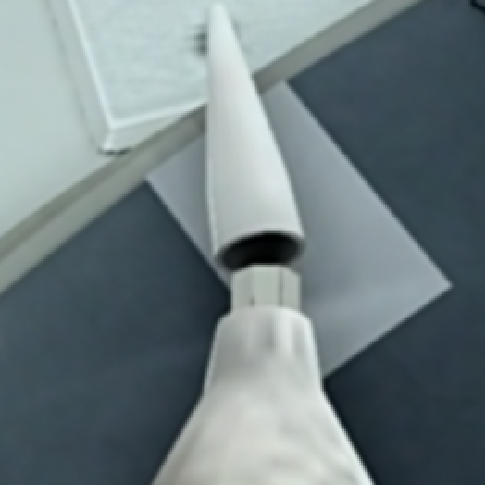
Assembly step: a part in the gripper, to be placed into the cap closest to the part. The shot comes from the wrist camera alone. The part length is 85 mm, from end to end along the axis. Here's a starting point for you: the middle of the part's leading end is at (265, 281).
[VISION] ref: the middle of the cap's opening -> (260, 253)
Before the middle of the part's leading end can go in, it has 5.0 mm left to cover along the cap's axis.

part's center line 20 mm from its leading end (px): (263, 388)
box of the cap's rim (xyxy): [221, 233, 299, 272]
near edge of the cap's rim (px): (256, 234)
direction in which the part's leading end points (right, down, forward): [0.06, -0.92, 0.38]
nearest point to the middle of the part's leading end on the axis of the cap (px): (264, 279)
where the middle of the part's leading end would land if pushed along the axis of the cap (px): (260, 255)

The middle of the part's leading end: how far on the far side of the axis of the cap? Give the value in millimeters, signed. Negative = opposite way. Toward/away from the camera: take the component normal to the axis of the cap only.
0.7

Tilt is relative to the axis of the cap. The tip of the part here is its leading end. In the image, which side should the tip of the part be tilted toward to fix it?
Left

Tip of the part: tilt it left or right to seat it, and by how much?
Left by 10°

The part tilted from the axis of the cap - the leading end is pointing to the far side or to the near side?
far side

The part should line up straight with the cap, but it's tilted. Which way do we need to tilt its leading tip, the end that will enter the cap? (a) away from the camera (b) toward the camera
b
